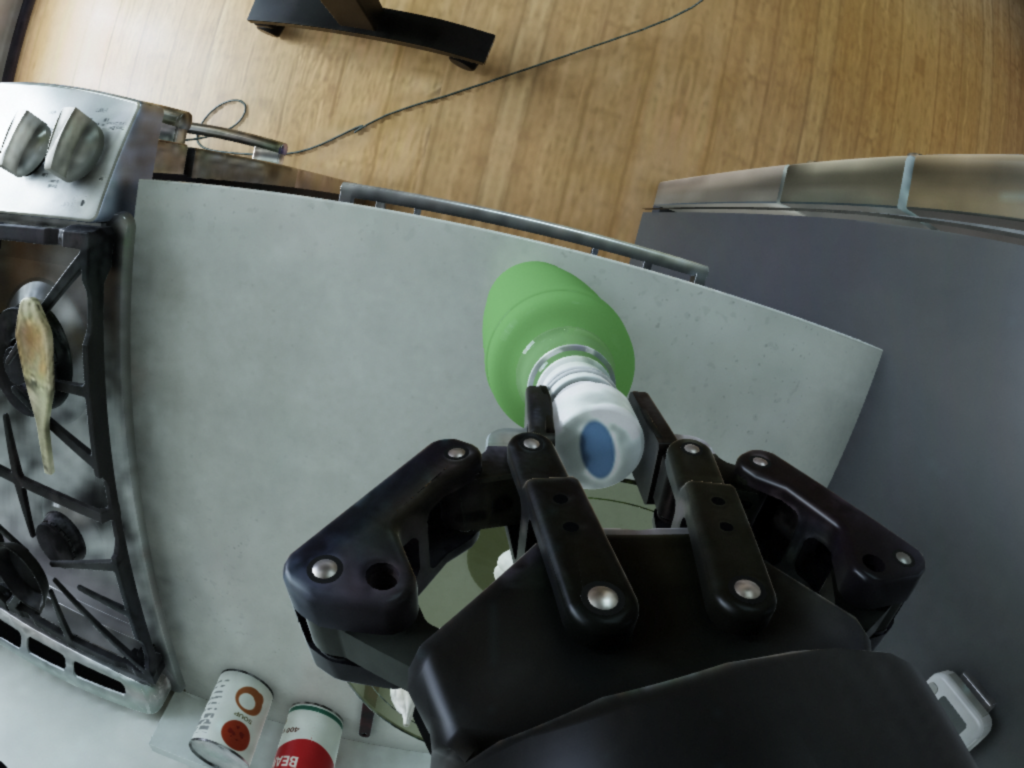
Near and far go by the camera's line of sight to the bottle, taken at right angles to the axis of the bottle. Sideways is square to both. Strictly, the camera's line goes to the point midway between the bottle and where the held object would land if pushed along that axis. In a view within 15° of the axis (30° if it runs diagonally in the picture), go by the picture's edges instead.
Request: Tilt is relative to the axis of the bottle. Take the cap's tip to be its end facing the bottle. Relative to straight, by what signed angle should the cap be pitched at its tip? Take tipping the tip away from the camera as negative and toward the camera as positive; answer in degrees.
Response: -2°
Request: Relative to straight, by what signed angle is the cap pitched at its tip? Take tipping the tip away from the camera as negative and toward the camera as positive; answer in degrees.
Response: +2°
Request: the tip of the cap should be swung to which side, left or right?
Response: left
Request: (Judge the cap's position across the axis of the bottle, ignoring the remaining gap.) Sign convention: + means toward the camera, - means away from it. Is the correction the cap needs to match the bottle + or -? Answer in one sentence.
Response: The correction is +.
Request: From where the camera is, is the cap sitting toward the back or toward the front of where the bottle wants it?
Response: back
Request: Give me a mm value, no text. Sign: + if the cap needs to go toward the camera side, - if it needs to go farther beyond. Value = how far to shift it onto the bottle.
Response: 3
